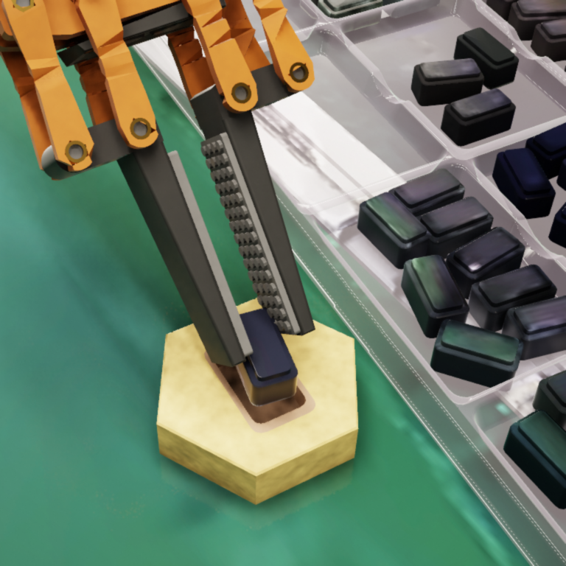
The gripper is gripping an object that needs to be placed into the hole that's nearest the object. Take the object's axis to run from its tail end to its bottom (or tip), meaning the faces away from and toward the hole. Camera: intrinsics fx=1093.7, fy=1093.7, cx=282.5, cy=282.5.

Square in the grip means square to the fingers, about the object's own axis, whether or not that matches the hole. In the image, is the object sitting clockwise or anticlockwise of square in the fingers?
clockwise

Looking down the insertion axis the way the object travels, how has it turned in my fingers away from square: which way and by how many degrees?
Clockwise, 9 degrees

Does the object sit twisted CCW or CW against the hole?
It sits twisted 9° CW.

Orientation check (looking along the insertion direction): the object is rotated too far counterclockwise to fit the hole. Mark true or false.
False

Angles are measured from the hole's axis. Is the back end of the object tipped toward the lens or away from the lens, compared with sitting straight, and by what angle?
Toward the lens, 4°

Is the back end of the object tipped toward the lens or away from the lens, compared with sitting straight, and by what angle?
Toward the lens, 4°

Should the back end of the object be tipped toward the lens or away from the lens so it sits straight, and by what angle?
Away from the lens, 4°
